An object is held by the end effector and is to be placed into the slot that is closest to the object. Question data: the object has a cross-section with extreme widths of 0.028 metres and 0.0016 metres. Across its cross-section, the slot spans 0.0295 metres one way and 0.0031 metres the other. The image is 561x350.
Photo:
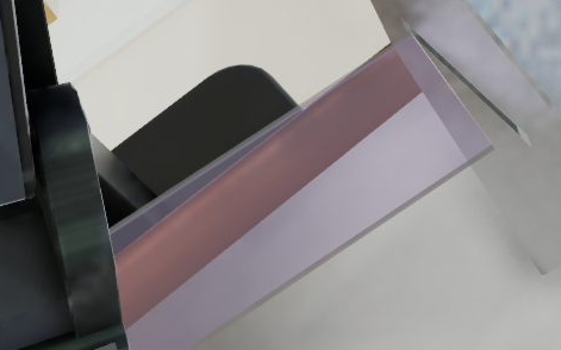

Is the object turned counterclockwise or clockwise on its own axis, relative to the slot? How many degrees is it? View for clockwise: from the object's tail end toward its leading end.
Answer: Clockwise, 1°

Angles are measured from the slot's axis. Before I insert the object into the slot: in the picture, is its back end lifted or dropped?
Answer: Lifted

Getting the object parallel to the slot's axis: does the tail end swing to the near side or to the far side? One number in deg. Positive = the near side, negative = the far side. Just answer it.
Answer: 8

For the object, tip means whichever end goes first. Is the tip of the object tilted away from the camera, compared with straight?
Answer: No
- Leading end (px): (450, 87)
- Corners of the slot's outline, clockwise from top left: (409, 25), (516, 125), (520, 136), (414, 36)
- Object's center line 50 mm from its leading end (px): (189, 259)
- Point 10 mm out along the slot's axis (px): (414, 115)
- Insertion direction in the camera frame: [0.77, -0.60, 0.21]
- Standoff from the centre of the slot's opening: 0.003 m
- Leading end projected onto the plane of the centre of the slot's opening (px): (462, 78)
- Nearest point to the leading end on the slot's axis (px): (449, 87)
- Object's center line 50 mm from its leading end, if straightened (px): (197, 285)
